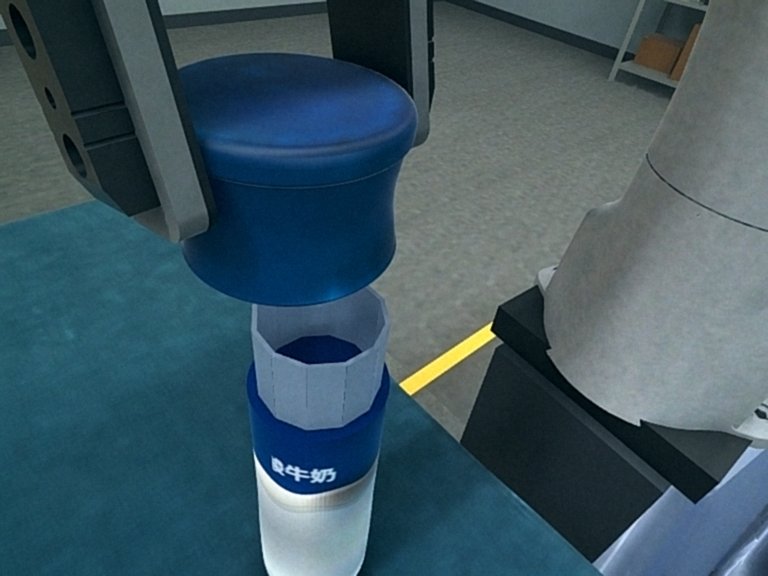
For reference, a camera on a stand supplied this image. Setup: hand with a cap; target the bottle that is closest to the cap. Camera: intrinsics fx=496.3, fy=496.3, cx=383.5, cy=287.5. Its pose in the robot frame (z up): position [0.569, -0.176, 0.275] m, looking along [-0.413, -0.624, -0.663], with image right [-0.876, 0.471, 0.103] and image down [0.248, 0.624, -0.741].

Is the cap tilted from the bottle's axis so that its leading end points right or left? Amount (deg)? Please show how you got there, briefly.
Leading end at [292, 236]
30 mm back along its center line: [288, 104]
If it were straight, that would be at [289, 104]
The difference has a component of 1.1 px left
At about 5.51 px/mm, that's 1.1 / 5.51 = 0.2 mm
Its top leans asin(0.2 / 30) = 0° that way
Final answer: 0°
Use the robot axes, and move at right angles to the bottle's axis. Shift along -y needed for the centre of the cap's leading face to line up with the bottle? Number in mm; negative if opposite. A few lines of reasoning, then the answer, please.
Move right ≈ 7.2 mm, along [-0.93, 0.37, 0.00]
Move to the far side ≈ 9.0 mm, along [-0.37, -0.93, 0.00]
y: 7.2 × 0.37 + 9.0 × -0.93 = -5.7 mm
Final answer: 5.7
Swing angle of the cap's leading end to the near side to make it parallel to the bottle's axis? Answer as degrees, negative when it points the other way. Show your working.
If it were straight, the cap would be seen about 54° from end-on
It's seen about 54° from end-on
Its top leans 54 - 54 = 0°
Final answer: 0
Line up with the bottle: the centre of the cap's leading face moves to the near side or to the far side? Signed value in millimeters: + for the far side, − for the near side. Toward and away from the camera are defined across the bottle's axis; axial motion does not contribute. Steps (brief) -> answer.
Leading end at [292, 236], bottle at [321, 314]
Gap along the axis ≈ 34.1 mm
Pushed straight on, it lands at [295, 338]
Its miss has a component of 23.4 px to the near side
Scale that way ≈ 2.62 px/mm
Offset = 23.4 / 2.62 = 8.9 mm
Final answer: 8.9
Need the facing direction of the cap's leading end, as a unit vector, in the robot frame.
[0.00, 0.01, -1.00]
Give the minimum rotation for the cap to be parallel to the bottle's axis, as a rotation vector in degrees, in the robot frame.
[-1, 0, 0]
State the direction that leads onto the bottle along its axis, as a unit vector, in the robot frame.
[0.00, 0.00, -1.00]
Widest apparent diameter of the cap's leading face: 213 px
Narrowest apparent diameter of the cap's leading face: 125 px
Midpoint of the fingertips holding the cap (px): [291, 155]
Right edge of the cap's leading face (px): [395, 237]
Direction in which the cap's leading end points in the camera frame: [-0.10, 0.75, 0.66]
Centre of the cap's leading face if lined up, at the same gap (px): [323, 214]
